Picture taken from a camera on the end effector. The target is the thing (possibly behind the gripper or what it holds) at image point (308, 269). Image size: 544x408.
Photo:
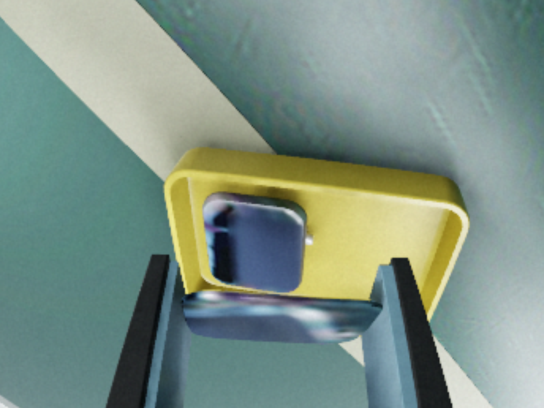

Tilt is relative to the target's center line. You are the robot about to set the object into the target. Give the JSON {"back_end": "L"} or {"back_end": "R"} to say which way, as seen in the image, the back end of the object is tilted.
{"back_end": "R"}
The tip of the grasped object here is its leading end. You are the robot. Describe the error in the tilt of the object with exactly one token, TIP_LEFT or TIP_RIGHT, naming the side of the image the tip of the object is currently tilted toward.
TIP_LEFT
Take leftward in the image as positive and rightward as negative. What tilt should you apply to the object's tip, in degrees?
-9°
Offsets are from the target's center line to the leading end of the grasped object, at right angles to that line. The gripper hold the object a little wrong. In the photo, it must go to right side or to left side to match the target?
Right side
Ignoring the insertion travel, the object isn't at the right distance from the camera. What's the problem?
It's too close to the camera.
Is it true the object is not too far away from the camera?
Yes
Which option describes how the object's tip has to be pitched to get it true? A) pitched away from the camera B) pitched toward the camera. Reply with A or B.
A
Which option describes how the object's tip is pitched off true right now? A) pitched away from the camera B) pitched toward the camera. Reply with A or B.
B
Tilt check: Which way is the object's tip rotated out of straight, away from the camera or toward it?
The tip is rotated 19° toward the camera.
